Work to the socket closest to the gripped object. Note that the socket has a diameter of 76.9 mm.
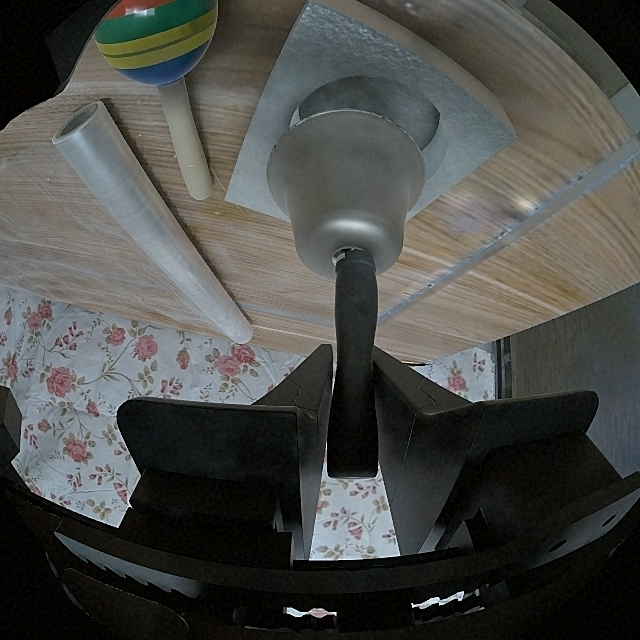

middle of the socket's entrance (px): (368, 145)
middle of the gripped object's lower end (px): (346, 179)
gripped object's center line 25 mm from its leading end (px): (348, 213)
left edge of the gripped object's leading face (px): (267, 180)
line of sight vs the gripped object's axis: 35°
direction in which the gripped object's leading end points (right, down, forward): [0.03, -0.88, 0.48]
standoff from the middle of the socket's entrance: 15 mm
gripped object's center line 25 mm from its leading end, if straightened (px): (342, 218)
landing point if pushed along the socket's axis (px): (348, 159)
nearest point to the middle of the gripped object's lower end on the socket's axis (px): (367, 164)
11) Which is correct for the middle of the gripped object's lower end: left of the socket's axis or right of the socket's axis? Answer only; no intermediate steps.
left
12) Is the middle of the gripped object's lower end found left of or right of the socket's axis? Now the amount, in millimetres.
9 mm left
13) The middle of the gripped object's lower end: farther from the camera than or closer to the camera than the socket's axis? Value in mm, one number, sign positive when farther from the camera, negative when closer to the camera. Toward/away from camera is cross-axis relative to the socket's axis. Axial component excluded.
11
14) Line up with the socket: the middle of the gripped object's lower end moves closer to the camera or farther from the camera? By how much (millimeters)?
11 mm closer
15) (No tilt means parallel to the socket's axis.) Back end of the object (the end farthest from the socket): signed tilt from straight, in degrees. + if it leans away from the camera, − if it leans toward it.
-8°
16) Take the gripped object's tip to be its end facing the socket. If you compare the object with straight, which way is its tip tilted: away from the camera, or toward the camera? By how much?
Away from the camera, 8 degrees
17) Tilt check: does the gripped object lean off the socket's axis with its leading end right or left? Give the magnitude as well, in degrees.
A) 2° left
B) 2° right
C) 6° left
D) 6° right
C
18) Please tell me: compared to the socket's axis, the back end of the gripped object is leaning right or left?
right
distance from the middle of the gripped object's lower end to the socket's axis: 14 mm
